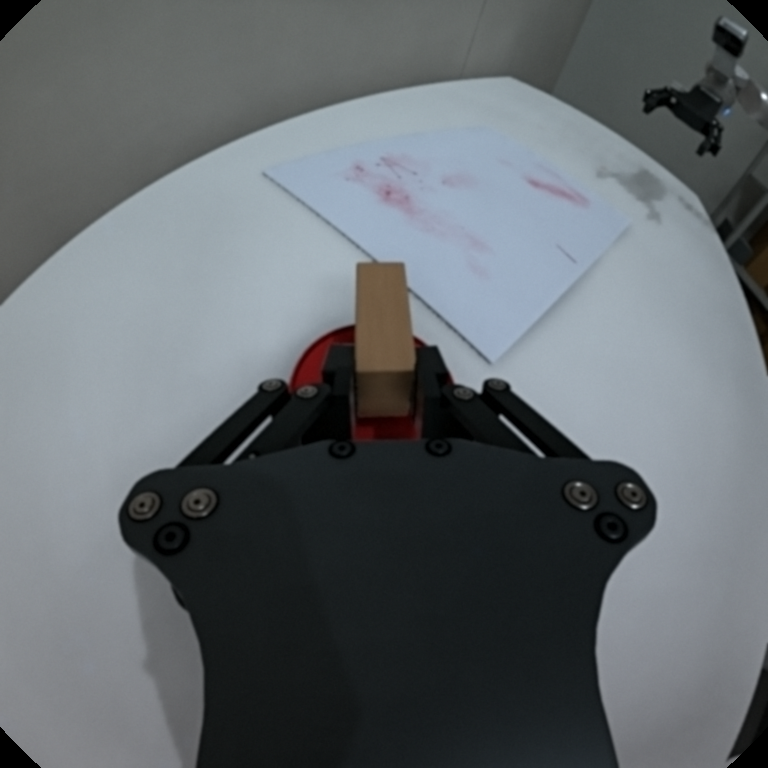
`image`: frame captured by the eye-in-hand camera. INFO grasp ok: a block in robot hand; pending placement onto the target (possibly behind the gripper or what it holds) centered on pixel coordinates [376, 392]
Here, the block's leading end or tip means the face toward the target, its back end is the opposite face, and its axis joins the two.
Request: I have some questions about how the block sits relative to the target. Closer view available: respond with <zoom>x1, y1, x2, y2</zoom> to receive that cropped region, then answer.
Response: <zoom>210, 250, 520, 560</zoom>
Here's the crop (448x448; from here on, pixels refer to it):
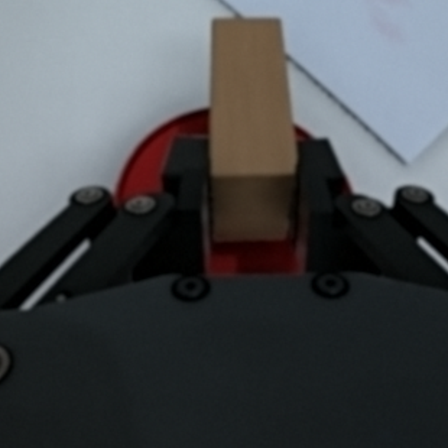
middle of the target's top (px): (240, 206)
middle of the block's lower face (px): (246, 161)
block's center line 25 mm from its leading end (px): (249, 98)
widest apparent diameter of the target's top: 249 px
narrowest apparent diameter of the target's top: 220 px
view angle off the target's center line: 28 deg
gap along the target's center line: 3 mm
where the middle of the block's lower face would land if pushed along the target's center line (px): (244, 167)
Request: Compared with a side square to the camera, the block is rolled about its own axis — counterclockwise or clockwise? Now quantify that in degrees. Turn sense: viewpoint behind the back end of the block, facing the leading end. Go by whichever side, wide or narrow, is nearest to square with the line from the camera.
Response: counterclockwise, 4 deg
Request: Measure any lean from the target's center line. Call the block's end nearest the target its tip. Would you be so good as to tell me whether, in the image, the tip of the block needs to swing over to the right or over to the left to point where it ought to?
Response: It needs to swing 8° over to the left.
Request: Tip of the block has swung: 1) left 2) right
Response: 2
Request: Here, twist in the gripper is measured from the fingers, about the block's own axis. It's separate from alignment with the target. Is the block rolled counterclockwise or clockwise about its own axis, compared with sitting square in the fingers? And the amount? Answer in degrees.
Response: counterclockwise, 1 deg
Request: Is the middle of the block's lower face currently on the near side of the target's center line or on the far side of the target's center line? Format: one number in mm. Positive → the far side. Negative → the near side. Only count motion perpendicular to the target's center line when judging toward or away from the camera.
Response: +11
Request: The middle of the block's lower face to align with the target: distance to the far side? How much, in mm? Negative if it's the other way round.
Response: -11
